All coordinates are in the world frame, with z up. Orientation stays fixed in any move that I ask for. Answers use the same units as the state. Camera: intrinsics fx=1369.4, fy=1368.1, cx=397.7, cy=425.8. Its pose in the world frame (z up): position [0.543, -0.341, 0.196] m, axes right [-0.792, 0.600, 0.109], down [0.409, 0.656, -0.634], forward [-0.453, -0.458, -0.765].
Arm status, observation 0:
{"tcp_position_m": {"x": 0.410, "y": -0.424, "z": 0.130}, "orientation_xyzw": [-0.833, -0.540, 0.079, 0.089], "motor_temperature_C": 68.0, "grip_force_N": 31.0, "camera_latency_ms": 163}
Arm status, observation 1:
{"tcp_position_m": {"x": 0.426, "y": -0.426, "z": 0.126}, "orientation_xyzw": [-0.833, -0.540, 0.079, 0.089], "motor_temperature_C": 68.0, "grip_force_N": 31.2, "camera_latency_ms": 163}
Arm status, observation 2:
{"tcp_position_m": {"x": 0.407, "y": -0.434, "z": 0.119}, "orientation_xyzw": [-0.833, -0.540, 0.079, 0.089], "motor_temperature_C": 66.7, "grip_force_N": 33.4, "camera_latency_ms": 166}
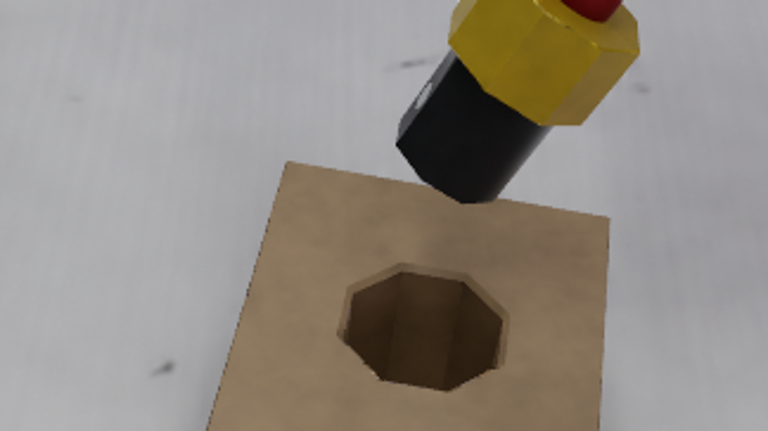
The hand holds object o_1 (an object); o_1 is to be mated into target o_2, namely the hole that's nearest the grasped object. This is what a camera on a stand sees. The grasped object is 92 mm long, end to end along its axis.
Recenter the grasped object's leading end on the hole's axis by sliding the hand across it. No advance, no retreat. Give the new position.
{"x": 0.409, "y": -0.431, "z": 0.119}
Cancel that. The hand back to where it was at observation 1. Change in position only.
{"x": 0.019, "y": 0.008, "z": 0.007}
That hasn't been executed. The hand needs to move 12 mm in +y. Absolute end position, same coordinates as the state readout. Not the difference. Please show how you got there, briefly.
Now at {"x": 0.407, "y": -0.434, "z": 0.119}
Move by {"x": 0.000, "y": 0.012, "z": 0.000}
x: 0.407 + 0.000 = 0.407
y: -0.434 + 0.012 = -0.422
z: 0.119 + 0.000 = 0.119
So: {"x": 0.407, "y": -0.422, "z": 0.119}
